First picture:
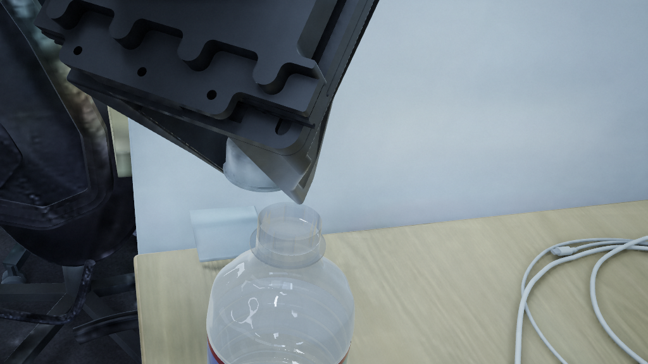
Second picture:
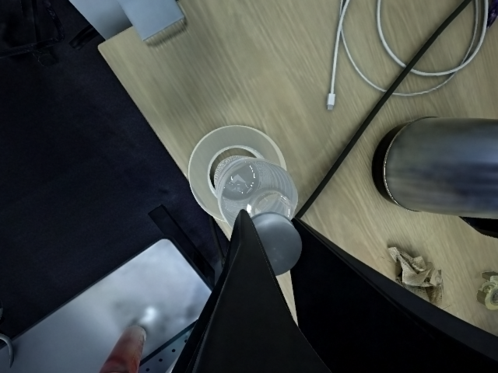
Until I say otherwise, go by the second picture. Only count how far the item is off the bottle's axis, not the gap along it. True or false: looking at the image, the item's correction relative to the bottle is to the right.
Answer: True
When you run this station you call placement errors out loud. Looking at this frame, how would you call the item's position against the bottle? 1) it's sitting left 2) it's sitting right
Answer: 1
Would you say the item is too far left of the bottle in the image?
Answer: Yes
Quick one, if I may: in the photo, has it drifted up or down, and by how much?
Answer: Down, 5 mm
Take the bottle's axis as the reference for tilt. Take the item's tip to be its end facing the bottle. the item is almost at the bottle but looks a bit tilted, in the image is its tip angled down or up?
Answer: its tip is angled up.
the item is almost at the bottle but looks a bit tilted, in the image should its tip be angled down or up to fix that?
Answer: its tip should be angled down.
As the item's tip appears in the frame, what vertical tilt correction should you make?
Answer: Tip tilted down
